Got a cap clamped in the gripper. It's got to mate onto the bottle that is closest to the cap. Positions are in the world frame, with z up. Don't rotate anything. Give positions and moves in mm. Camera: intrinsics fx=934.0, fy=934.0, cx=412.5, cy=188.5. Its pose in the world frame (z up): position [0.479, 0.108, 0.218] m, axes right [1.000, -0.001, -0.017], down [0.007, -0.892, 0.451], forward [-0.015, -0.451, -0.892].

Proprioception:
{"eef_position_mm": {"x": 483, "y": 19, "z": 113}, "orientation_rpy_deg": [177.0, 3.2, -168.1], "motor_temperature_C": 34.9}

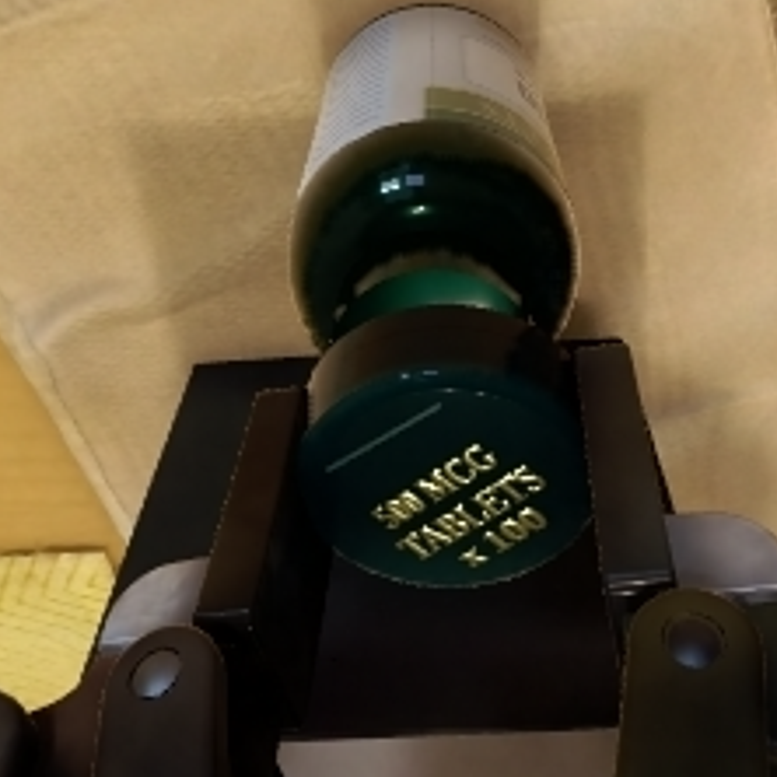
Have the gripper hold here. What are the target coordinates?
{"x": 483, "y": 19, "z": 113}

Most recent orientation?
[177.0, 3.2, -168.1]

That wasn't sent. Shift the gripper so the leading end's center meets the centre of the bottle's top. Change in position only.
{"x": -2, "y": 4, "z": -8}
